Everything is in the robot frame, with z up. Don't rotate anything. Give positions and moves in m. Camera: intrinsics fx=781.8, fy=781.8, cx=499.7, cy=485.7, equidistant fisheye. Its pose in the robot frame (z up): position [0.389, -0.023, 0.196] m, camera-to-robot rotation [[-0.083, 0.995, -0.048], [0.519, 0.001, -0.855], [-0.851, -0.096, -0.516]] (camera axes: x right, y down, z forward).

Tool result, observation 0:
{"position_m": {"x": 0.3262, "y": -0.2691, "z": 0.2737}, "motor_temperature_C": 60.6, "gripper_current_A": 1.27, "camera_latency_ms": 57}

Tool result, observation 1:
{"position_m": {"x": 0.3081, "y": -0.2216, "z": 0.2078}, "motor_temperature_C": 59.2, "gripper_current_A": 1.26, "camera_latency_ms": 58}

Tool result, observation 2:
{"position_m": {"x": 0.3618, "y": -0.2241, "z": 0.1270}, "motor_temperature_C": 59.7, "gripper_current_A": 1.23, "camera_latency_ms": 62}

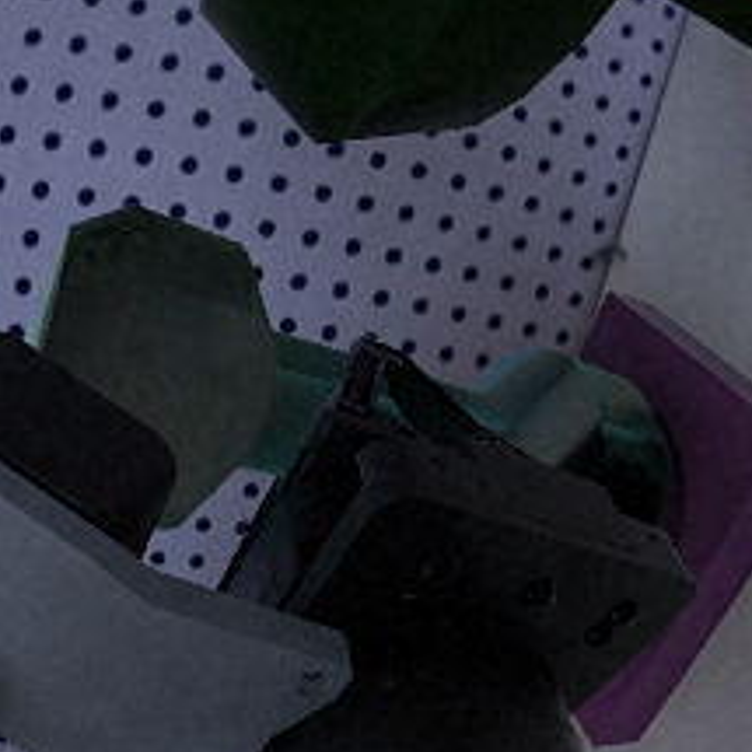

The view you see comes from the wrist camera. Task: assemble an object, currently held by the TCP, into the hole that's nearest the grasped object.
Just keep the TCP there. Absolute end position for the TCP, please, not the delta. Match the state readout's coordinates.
{"x": 0.3618, "y": -0.2241, "z": 0.1270}

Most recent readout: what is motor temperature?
59.7 C

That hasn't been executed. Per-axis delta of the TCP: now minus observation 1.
{"x": 0.0537, "y": -0.0025, "z": -0.0808}
